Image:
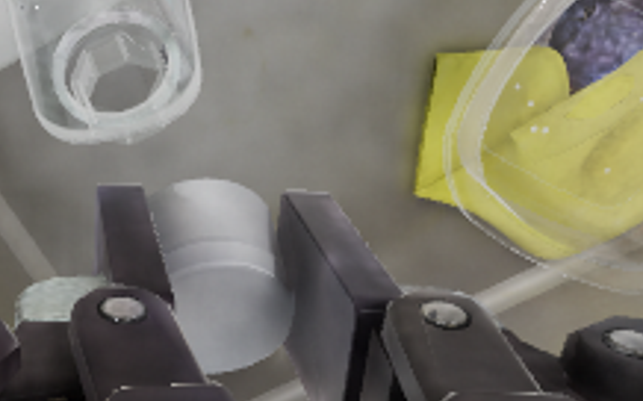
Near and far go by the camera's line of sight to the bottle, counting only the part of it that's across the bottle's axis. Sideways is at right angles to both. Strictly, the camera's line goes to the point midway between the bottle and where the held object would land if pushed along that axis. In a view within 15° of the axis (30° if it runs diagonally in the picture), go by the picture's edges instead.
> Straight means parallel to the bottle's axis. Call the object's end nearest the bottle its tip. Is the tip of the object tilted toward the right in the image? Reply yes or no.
yes
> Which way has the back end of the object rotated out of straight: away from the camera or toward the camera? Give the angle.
Away from the camera, 7°
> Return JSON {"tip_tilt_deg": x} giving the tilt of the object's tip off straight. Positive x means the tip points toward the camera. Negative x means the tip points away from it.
{"tip_tilt_deg": 7}
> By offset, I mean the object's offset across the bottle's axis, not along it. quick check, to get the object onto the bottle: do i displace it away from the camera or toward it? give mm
toward the camera, 8.6 mm
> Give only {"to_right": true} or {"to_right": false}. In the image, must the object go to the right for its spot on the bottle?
{"to_right": false}
